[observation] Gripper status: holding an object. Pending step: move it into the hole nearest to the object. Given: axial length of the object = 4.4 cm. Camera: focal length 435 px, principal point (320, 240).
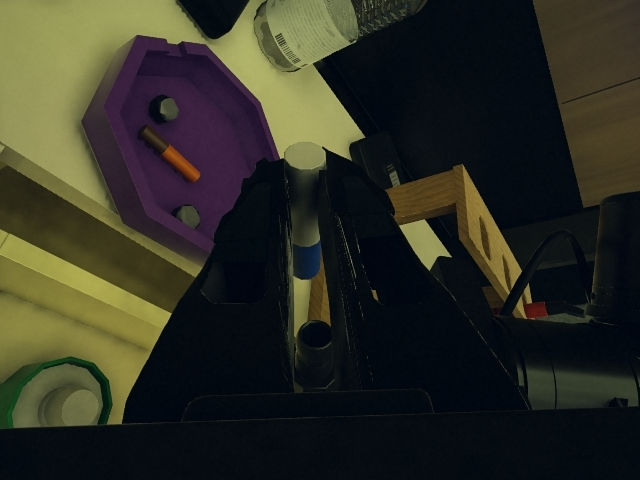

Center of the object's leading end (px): (304, 268)
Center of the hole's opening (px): (316, 334)
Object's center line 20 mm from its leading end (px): (304, 225)
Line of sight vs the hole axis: 35 degrees
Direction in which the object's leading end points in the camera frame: [-0.03, 0.59, 0.80]
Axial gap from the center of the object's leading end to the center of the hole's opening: 35 mm
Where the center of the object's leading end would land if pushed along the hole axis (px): (302, 338)
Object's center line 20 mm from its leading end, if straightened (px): (306, 215)

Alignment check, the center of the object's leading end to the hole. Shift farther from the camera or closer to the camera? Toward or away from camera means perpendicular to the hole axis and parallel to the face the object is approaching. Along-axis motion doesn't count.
Farther

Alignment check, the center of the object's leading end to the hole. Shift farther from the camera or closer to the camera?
Farther

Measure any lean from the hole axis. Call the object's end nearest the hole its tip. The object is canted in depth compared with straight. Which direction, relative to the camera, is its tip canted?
Away from the camera

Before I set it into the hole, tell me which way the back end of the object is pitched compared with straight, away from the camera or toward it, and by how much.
Toward the camera by 11°

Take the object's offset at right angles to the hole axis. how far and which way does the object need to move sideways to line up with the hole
5 mm right

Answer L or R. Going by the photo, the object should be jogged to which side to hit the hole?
R

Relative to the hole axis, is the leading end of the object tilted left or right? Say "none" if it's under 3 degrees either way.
none

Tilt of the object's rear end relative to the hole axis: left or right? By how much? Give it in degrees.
1 degree left
